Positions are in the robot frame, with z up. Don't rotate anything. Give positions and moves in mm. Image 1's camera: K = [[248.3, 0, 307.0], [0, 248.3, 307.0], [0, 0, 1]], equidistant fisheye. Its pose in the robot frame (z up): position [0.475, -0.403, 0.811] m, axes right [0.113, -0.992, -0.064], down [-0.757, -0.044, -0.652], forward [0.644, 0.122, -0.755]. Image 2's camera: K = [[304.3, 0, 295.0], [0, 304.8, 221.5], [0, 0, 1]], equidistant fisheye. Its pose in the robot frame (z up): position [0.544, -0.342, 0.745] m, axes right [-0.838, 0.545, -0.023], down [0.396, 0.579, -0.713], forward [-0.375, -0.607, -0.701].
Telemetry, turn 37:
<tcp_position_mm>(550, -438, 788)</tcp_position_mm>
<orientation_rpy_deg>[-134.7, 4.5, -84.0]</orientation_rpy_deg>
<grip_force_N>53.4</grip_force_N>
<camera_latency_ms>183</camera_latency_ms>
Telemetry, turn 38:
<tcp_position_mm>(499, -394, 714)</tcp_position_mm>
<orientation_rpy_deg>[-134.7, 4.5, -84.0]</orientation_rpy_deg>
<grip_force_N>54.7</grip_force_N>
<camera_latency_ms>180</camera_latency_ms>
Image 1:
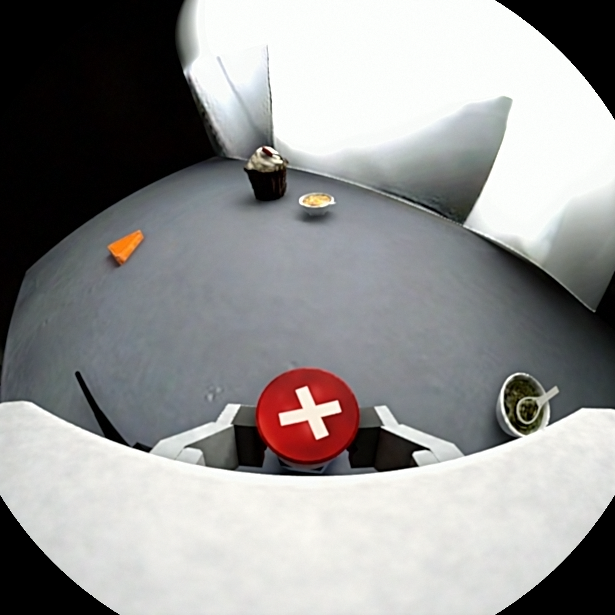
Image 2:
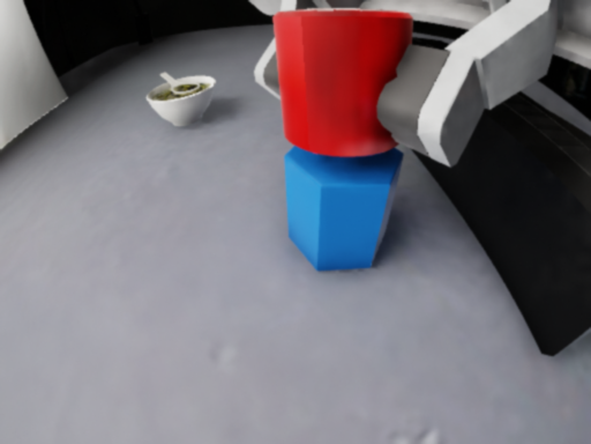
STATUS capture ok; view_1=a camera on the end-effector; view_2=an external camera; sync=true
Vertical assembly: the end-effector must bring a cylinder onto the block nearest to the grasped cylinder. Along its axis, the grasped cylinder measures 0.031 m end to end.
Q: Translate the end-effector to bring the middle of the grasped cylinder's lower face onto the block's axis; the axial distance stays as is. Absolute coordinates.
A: (499, -393, 714)
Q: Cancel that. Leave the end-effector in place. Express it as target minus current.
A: (0, 0, 0)
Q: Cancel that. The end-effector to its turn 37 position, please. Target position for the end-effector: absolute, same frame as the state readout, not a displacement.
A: (550, -438, 788)
